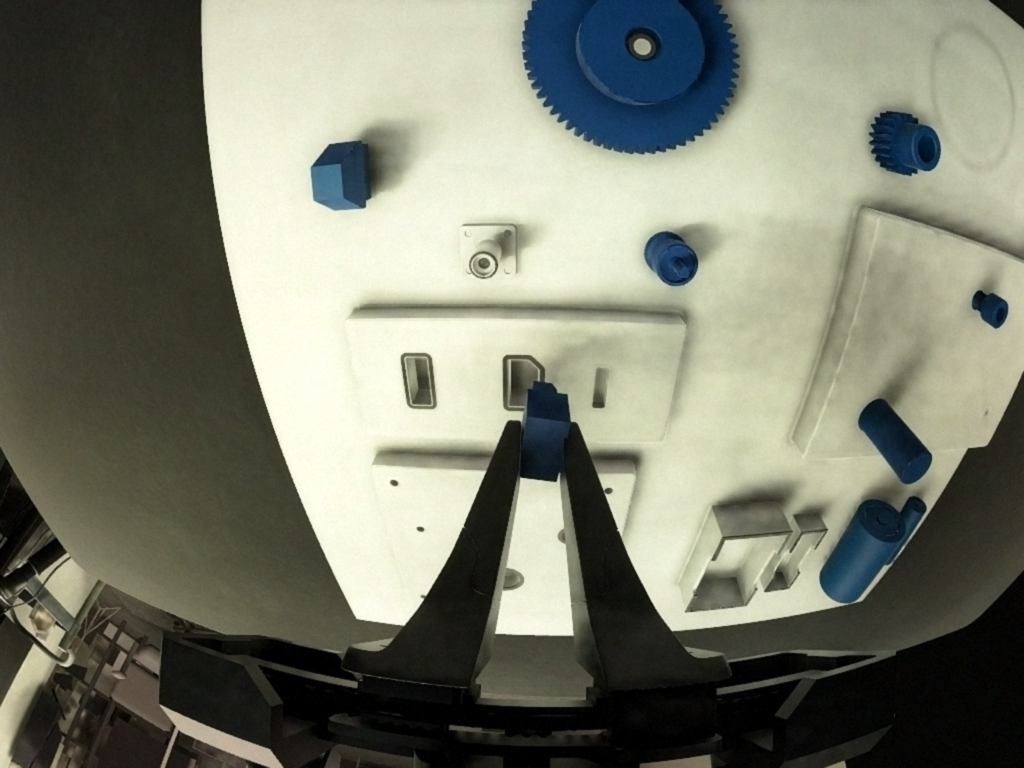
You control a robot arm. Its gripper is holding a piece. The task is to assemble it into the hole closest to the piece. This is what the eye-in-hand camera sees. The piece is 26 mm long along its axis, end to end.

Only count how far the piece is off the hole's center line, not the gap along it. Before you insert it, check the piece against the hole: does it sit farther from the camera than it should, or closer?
Farther
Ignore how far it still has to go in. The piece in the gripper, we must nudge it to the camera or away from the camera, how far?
To the camera, 1.4 mm.
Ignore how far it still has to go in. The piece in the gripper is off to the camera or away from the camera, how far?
Away from the camera, 1.4 mm.
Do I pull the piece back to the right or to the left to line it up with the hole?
left
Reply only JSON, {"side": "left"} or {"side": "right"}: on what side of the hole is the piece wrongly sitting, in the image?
{"side": "right"}
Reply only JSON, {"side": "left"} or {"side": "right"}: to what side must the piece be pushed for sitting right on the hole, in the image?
{"side": "left"}
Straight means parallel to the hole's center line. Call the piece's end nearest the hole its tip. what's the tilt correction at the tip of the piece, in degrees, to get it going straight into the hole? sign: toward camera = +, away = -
+4°
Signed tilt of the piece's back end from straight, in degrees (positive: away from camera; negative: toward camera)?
-4°
